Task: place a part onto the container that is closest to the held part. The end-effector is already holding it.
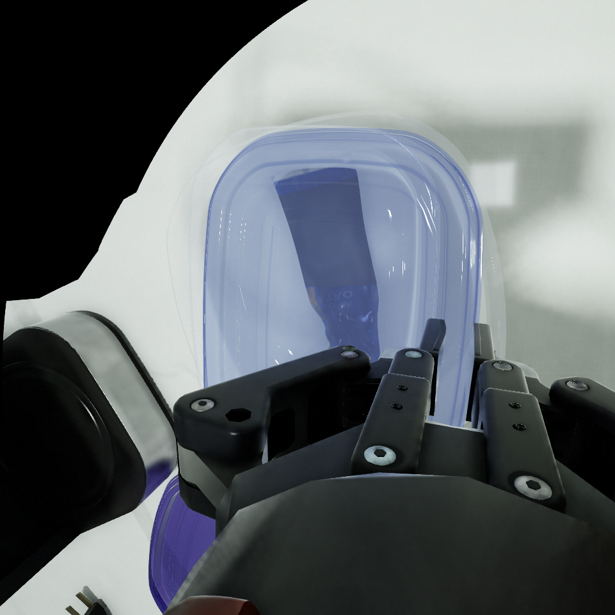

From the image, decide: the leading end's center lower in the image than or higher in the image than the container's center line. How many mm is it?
lower, 6.2 mm
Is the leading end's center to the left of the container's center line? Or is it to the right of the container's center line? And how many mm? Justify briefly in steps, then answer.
Leading end at [325, 329], container at [300, 307]
Gap along the axis ≈ 8.9 mm
Pushed straight on, it lands at [331, 323]
Its miss has a component of 31.0 px to the right
Scale that way ≈ 2.13 px/mm
Offset = 31.0 / 2.13 = 14.6 mm
=> right, 14.6 mm
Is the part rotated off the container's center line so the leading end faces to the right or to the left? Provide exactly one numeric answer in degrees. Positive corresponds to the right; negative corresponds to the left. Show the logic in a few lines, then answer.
Leading end at [325, 329]
10 mm back along its center line: [317, 334]
If it were straight, that would be at [318, 336]
The difference has a component of 1.2 px to the left
At about 2.34 px/mm, that's 1.2 / 2.34 = 0.5 mm
Its back end leans asin(0.5 / 10) = 3° that way, so its leading end points to the right
=> 3
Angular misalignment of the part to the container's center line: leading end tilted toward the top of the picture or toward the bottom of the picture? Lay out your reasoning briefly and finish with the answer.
Leading end at [325, 329]
10 mm back along its center line: [317, 334]
If it were straight, that would be at [318, 336]
The difference has a component of 1.7 px toward the top of the picture
At about 2.33 px/mm, that's 1.7 / 2.33 = 0.7 mm
Its back end leans asin(0.7 / 10) = 4° that way, so its leading end points toward the bottom of the picture
=> down
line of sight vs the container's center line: 24°
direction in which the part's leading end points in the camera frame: [0.34, -0.17, 0.92]
